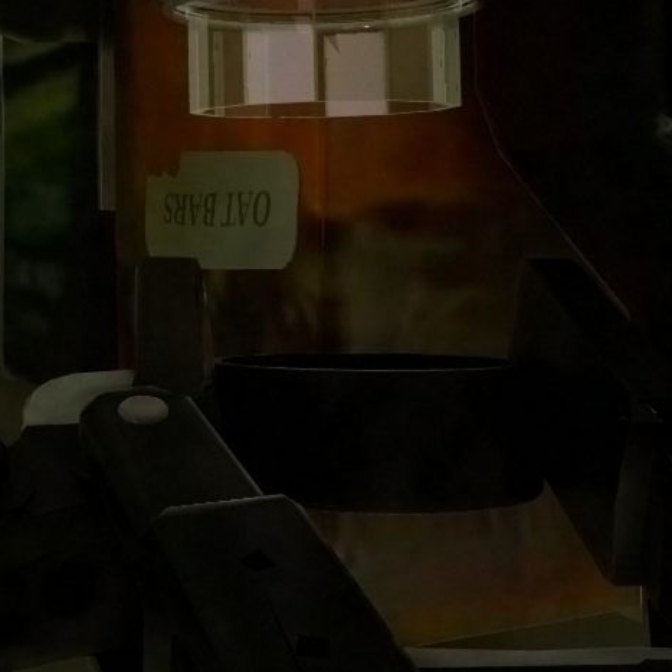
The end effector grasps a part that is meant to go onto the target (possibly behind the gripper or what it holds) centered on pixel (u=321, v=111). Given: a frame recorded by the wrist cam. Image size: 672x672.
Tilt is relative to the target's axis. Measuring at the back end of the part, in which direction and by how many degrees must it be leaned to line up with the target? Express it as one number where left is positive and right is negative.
+2°

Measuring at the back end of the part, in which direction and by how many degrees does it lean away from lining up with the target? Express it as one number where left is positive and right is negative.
-2°

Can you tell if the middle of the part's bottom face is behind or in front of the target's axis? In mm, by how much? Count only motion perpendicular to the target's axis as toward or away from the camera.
Unclear from this view: somewhere between 7.0 mm in front and 5.0 mm behind. A closer look or another angle would help.

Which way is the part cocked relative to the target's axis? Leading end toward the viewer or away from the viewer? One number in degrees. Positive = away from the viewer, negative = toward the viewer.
3

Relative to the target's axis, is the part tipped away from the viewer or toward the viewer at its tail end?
Toward
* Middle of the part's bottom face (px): (364, 358)
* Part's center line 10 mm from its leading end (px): (368, 442)
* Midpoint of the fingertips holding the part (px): (351, 327)
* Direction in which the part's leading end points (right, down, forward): [-0.02, -0.99, 0.11]

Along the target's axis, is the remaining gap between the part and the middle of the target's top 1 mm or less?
No
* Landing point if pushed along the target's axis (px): (361, 108)
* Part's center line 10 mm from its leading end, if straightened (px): (365, 442)
